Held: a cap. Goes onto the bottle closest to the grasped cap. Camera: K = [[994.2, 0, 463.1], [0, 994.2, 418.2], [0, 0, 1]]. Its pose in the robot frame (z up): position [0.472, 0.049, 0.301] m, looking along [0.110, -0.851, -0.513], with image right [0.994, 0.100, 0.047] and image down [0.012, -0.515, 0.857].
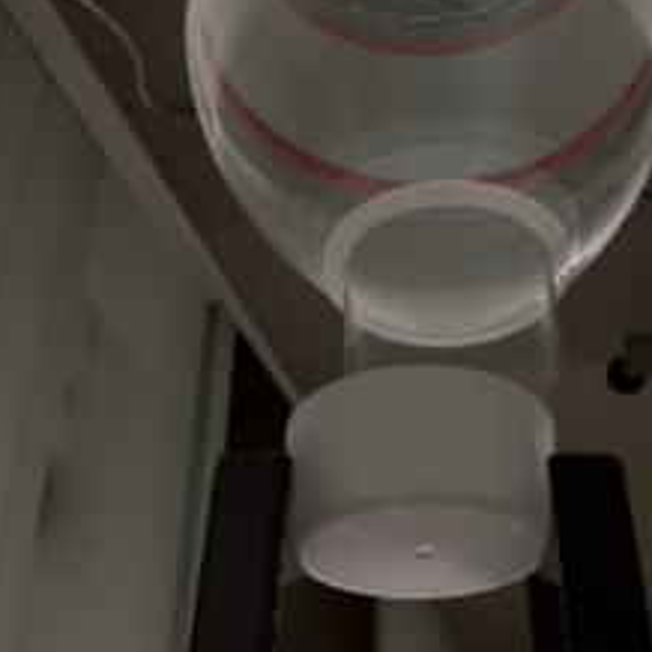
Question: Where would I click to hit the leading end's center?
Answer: [421, 437]

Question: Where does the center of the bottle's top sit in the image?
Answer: [448, 277]

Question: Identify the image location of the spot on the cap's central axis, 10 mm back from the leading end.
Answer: [422, 526]

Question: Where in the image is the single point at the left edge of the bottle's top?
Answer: [322, 282]

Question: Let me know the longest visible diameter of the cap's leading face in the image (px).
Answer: 267 px

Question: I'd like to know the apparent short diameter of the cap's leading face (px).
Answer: 129 px

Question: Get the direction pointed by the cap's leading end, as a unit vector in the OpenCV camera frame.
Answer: [-0.04, -0.87, 0.50]

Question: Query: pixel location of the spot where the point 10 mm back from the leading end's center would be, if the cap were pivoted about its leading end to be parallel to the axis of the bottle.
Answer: [423, 526]

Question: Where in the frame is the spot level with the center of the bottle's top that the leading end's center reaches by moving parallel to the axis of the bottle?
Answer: [416, 277]

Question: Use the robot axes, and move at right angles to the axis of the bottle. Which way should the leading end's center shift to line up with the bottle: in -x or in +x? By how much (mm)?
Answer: +x, 3.6 mm

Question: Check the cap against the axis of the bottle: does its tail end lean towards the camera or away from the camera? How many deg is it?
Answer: away, 1 degree

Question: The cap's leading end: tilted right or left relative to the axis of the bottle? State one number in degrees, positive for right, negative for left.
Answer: 1

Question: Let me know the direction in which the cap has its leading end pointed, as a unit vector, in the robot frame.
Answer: [0.01, 0.02, -1.00]

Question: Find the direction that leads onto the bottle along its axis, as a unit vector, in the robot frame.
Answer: [0.00, 0.00, -1.00]
